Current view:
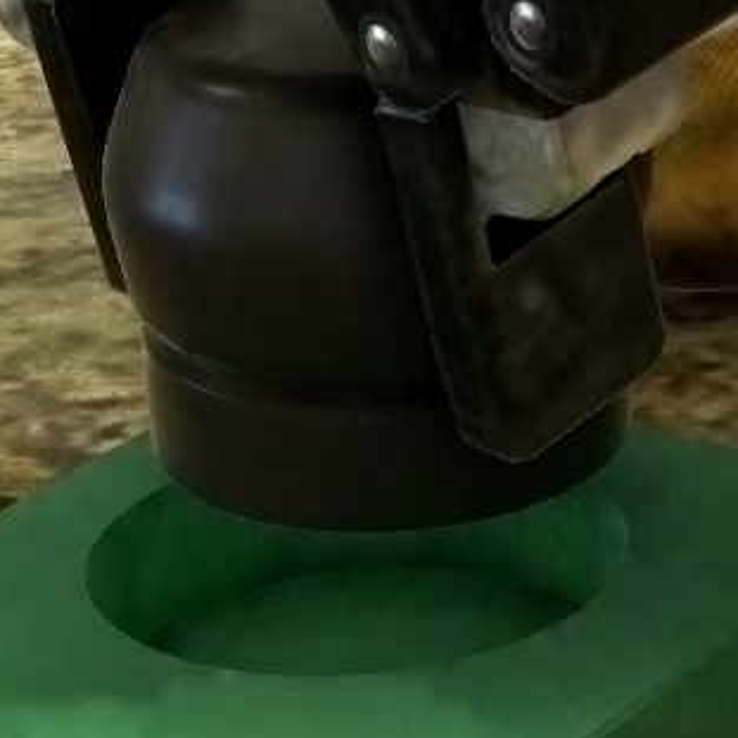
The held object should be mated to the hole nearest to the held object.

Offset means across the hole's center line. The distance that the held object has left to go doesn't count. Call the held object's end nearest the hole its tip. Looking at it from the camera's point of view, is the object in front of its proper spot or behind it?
behind
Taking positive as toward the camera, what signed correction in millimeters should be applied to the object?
+7.2 mm
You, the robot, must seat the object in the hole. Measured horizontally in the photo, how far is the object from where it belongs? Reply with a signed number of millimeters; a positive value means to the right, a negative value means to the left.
+4.5 mm
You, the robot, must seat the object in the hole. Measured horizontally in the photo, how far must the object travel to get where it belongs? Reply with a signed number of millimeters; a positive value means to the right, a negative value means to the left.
-4.5 mm
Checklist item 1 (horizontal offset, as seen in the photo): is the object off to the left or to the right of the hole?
Right
